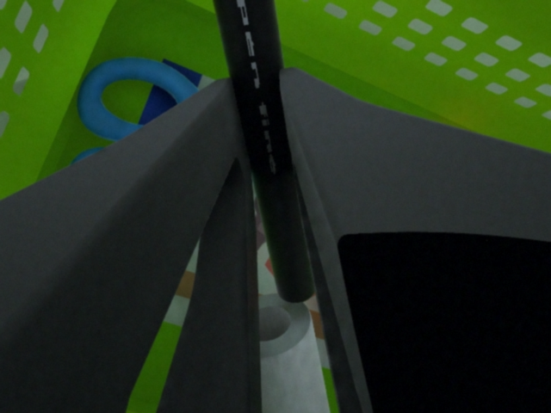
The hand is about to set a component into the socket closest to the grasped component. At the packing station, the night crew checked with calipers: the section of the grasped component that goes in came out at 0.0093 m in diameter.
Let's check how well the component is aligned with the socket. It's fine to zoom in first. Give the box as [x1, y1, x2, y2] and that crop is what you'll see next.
[210, 130, 450, 370]
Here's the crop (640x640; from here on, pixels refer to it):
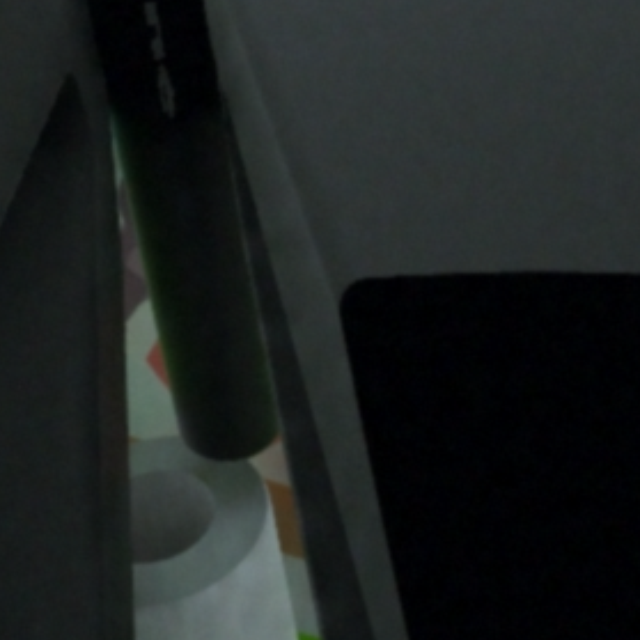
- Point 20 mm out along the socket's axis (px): (104, 331)
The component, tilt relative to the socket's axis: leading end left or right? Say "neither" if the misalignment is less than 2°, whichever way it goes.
neither
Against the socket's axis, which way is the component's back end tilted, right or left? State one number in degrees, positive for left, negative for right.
-1
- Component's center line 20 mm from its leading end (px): (198, 248)
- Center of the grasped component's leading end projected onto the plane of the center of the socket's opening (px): (240, 469)
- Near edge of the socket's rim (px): (161, 561)
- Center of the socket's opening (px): (152, 514)
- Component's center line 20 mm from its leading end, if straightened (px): (191, 235)
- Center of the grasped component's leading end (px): (231, 427)
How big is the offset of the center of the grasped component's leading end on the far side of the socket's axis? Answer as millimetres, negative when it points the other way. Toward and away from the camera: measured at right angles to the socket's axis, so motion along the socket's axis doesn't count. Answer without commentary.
3.0
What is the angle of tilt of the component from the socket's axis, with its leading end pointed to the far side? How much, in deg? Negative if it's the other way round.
6
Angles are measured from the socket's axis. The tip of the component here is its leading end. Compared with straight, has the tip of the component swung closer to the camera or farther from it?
farther
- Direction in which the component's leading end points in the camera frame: [0.16, 0.81, 0.56]
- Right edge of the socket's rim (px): (214, 499)
